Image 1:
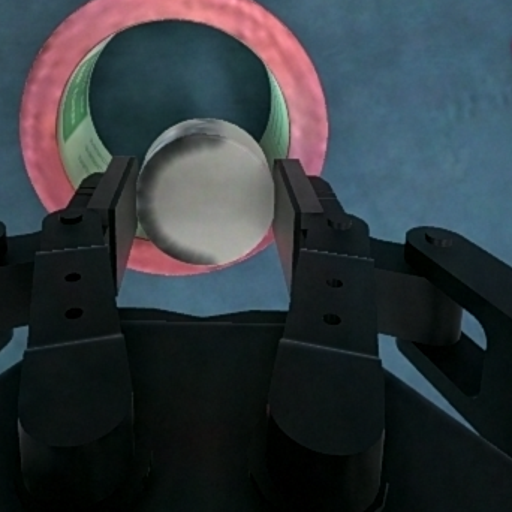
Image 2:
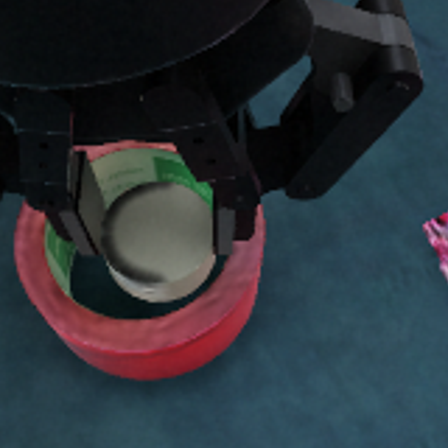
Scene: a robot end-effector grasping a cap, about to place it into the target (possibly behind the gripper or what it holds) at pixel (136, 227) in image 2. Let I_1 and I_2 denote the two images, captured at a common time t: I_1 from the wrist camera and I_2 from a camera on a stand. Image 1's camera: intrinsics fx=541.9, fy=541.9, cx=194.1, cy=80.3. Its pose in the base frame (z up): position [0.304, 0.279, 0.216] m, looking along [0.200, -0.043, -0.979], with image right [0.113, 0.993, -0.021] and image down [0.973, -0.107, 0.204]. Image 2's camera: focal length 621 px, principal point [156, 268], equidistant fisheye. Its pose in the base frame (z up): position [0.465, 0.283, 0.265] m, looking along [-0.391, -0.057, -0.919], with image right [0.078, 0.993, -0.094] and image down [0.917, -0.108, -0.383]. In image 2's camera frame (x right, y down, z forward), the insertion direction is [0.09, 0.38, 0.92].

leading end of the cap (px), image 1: [205, 179]
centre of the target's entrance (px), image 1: [172, 136]
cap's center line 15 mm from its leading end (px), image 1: [205, 198]
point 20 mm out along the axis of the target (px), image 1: [168, 157]
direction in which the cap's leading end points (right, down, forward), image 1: [0.02, -0.19, 0.98]
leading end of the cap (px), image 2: [161, 251]
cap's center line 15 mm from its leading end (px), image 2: [157, 233]
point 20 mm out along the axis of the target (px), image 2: [129, 203]
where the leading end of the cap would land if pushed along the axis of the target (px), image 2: [162, 257]
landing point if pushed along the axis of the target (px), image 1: [205, 173]
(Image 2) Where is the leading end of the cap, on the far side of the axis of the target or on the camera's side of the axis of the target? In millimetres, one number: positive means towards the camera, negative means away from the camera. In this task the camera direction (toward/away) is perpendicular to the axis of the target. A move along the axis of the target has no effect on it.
14.9
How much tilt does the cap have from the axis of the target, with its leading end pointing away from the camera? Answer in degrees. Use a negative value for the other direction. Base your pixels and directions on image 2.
-1
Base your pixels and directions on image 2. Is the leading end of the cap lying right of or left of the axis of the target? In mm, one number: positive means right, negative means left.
7.0
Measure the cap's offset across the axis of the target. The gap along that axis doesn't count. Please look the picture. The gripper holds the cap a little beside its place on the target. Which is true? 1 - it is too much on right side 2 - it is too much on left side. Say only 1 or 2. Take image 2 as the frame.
1
